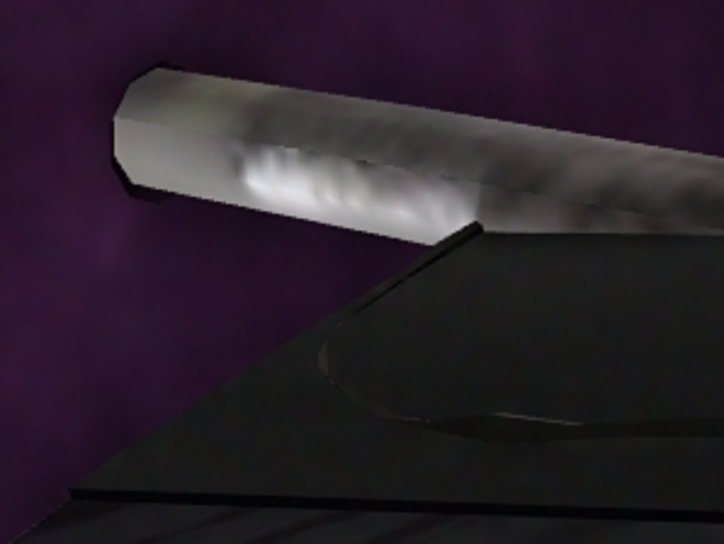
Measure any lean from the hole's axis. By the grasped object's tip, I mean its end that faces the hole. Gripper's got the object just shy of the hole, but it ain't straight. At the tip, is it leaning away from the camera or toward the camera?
Away

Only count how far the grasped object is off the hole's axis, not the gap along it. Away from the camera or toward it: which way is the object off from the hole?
toward

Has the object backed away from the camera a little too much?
No
